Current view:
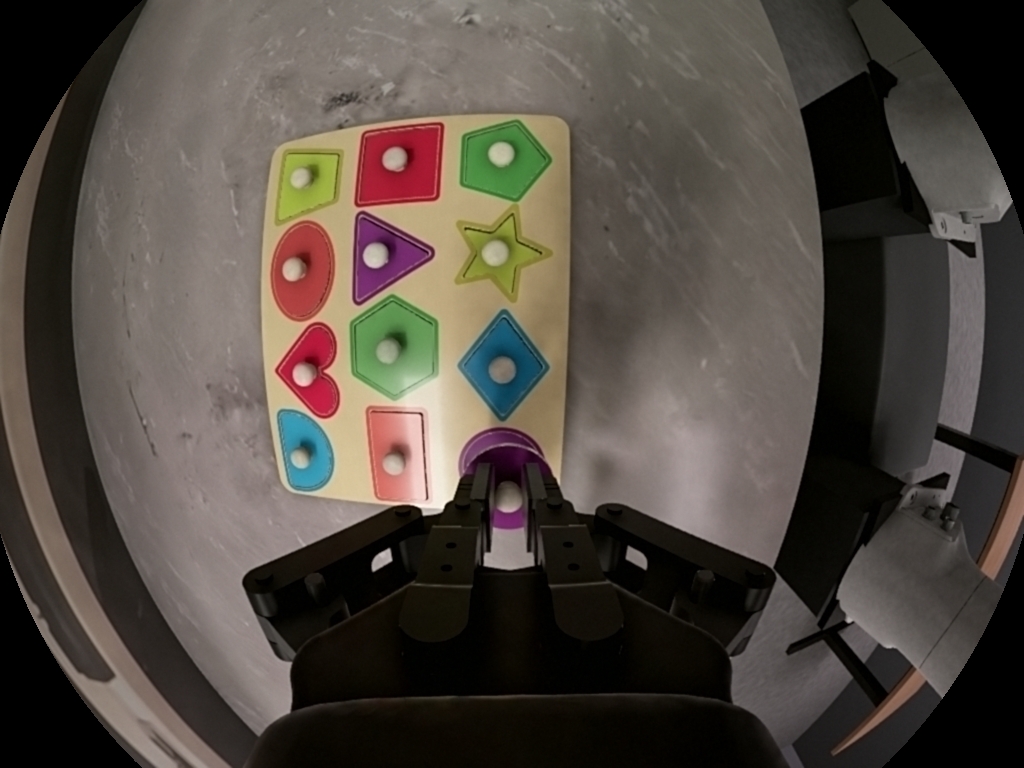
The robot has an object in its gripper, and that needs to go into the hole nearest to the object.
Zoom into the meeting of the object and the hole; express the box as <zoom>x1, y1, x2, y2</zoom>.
<zoom>350, 320, 580, 550</zoom>
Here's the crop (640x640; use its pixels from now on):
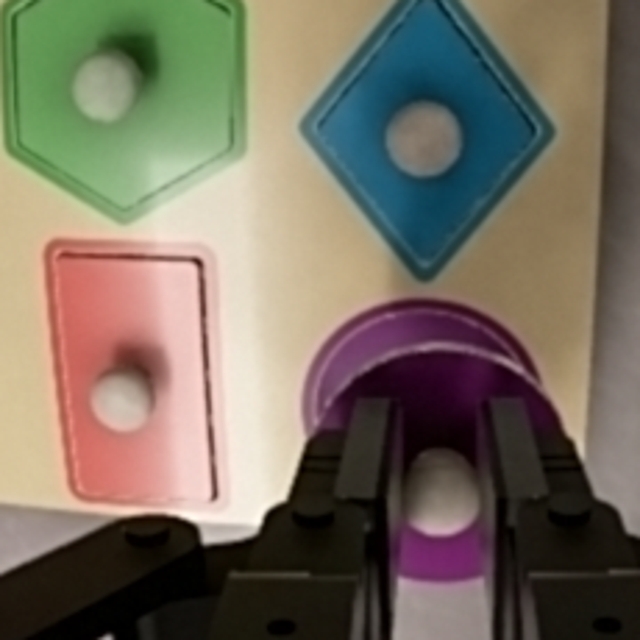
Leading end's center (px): [440, 464]
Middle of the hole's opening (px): [423, 414]
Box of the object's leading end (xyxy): [311, 343, 569, 573]
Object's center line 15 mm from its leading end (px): [439, 506]
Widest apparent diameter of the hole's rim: 214 px
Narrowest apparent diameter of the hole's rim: 192 px
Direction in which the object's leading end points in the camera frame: [0.00, -0.16, 0.99]
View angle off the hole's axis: 24.6°
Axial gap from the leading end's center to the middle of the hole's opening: 37.2 mm
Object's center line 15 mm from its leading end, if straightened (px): [439, 509]
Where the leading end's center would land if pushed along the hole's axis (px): [442, 377]
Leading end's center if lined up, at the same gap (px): [416, 505]

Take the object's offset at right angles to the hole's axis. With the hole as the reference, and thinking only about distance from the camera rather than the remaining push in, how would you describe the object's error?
Closer to the camera than the target
